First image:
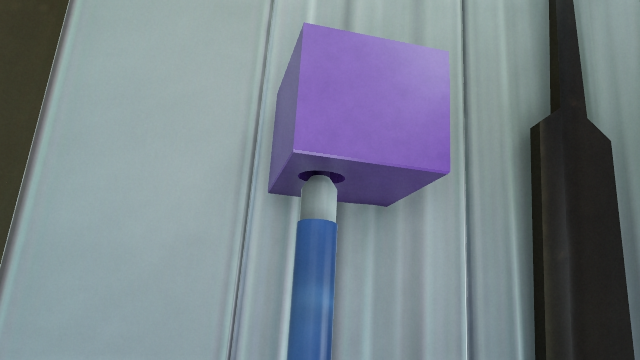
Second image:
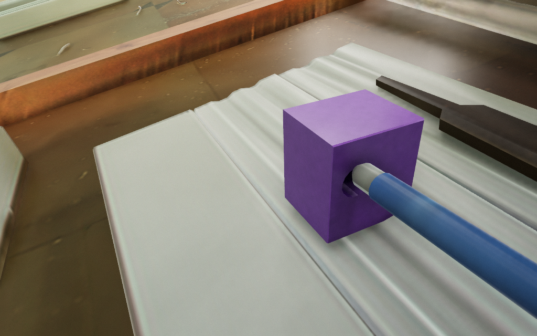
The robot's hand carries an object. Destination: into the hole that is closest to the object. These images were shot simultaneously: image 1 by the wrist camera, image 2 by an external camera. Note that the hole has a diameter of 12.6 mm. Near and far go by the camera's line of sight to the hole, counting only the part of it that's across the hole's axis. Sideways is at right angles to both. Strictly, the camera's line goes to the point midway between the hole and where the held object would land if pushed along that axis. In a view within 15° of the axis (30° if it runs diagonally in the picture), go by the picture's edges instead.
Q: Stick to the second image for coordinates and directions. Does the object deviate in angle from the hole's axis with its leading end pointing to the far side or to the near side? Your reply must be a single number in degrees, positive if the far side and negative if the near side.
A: +3
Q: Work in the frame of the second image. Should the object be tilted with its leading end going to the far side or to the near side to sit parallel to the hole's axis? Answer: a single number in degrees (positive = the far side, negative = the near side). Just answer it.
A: -3
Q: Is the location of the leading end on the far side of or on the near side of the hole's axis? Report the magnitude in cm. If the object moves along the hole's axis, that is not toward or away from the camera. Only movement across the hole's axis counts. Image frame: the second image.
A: Near side, 0.56 cm
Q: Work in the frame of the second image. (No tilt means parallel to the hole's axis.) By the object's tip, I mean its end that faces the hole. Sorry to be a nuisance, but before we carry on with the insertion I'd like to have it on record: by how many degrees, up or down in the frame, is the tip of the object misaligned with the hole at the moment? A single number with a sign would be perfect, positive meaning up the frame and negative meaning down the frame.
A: -3°
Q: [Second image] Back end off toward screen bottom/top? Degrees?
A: Toward screen top, 3°
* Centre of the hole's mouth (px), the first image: [321, 177]
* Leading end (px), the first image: [320, 178]
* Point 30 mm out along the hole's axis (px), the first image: [313, 291]
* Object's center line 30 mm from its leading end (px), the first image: [312, 298]
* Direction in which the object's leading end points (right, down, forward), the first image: [0.06, -0.94, 0.34]
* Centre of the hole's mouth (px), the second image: [356, 181]
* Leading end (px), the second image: [357, 171]
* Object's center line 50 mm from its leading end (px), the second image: [486, 256]
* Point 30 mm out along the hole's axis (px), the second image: [419, 231]
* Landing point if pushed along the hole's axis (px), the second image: [354, 168]
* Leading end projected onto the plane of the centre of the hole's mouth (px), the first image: [320, 170]
